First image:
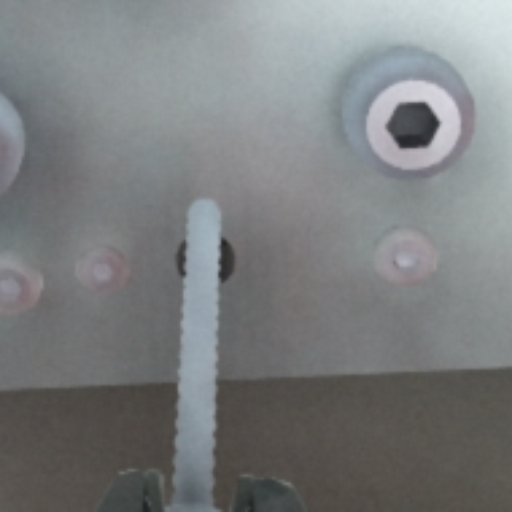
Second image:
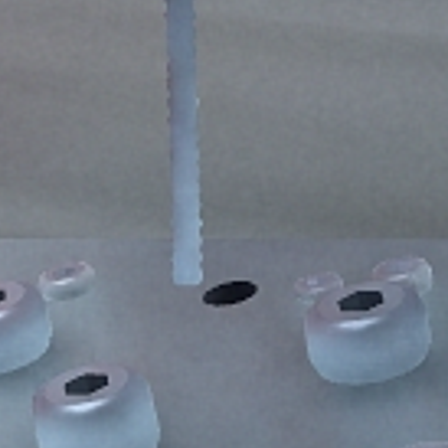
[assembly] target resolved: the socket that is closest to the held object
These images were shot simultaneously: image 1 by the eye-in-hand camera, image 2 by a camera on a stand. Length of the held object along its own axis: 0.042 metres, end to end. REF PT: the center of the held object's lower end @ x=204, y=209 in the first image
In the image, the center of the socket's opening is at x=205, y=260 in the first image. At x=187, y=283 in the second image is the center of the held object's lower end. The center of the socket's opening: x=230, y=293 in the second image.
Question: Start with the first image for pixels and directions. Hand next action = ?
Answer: Tilt the held object's rear end 18.1° closer to the camera, pivoting on its leading end. Move the held object 8 mm farther from the camera. Then push it straight in.
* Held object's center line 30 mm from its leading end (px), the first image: x=194, y=455
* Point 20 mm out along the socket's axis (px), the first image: x=203, y=354
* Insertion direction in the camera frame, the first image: [0.05, -0.22, 0.97]
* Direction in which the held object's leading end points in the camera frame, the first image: [0.06, -0.51, 0.86]
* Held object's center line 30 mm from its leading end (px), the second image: x=179, y=2
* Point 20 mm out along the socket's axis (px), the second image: x=193, y=126
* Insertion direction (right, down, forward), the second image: [0.21, 0.90, 0.37]
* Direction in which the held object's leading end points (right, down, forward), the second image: [0.03, 0.99, 0.13]
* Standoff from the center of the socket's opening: 5 mm
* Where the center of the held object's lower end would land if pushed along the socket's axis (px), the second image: x=197, y=325
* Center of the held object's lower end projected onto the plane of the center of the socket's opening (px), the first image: x=204, y=190
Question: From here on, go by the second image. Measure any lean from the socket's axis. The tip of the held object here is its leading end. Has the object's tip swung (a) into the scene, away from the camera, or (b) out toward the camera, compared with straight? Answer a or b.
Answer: b
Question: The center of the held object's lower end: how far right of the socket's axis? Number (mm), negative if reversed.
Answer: -4
